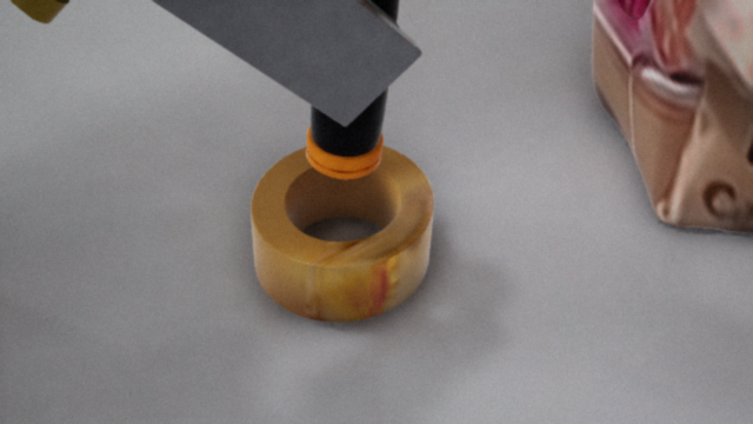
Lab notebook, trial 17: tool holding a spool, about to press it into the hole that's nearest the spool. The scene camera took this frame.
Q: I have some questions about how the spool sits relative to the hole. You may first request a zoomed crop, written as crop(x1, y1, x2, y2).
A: crop(260, 90, 460, 290)
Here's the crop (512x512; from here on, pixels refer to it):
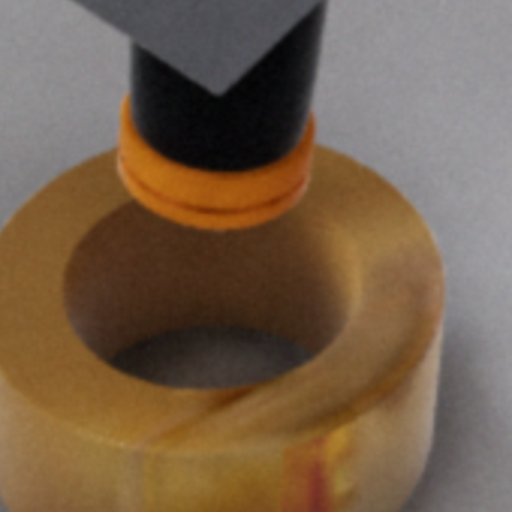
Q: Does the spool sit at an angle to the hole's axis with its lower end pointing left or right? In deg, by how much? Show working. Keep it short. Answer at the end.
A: Lower end at (213, 167)
10 mm back along its center line: (221, 83)
If it were straight, that would be at (213, 84)
The difference has a component of 8.8 px right
At about 11.29 px/mm, that's 8.8 / 11.29 = 0.8 mm
Its back end leans asin(0.8 / 10) = 5° that way, so its lower end points left
=> 5 degrees left
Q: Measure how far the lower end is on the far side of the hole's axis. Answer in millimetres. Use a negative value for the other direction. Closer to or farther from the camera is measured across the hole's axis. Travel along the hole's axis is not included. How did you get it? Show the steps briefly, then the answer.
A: Lower end at (213, 167), hole at (211, 281)
Gap along the axis ≈ 14.1 mm
Pushed straight in, it lands at (214, 276)
Its miss has a component of 5.6 px to the far side
Scale that way ≈ 7.49 px/mm
Offset = 5.6 / 7.49 = 0.7 mm
=> 0.7
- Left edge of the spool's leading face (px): (116, 162)
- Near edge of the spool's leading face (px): (214, 233)
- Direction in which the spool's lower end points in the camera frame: [-0.10, 0.71, 0.70]
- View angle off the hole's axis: 45 degrees
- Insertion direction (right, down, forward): [-0.02, 0.70, 0.72]
